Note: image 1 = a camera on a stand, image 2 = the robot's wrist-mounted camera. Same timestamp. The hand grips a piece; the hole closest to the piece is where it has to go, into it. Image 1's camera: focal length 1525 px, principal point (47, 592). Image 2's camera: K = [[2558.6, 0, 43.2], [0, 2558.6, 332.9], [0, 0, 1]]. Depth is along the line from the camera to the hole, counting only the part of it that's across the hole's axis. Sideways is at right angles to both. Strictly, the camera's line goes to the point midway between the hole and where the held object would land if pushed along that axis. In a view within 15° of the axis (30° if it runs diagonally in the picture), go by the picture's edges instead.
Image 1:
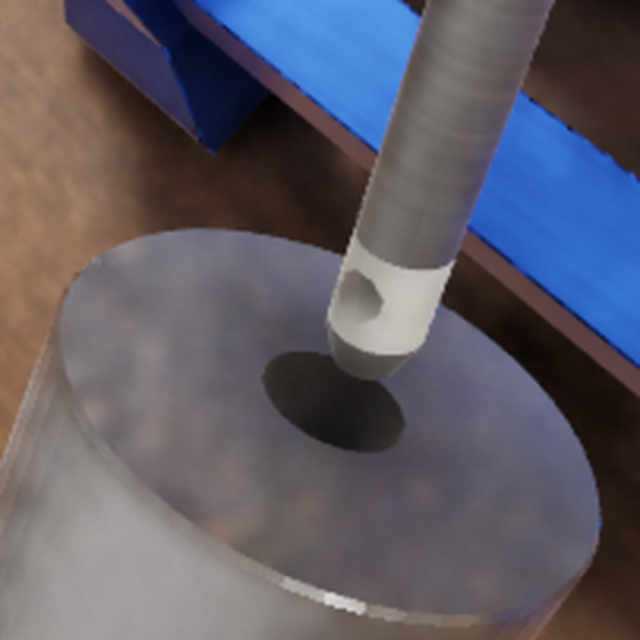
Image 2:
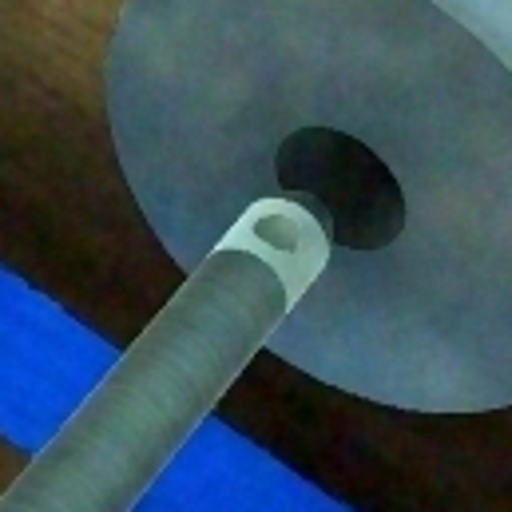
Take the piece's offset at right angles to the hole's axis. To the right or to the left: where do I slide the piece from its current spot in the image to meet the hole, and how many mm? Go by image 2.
To the right, 0.6 mm

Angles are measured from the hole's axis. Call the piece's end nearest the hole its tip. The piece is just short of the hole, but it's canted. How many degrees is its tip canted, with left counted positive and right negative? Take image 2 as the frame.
+2°

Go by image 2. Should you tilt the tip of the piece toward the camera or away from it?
toward

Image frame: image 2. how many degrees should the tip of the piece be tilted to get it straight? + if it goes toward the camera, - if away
+9°

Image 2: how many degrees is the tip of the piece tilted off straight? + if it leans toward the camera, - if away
-9°
